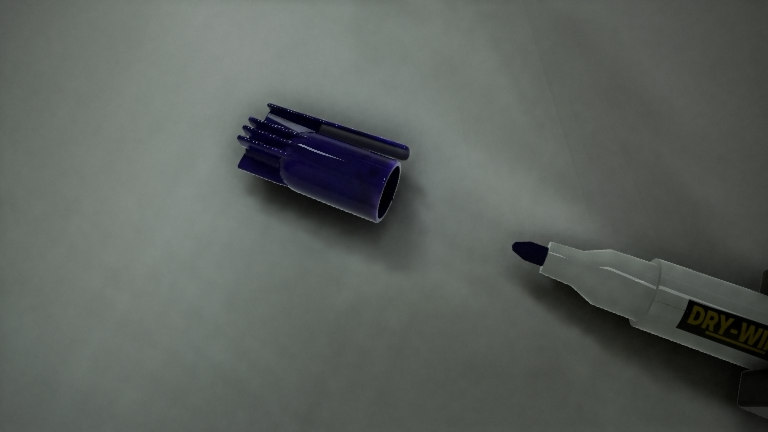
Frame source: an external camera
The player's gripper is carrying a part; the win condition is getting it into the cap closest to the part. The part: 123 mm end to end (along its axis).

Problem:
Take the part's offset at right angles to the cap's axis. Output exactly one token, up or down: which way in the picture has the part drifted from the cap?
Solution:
down
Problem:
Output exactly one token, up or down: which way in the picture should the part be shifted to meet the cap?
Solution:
up
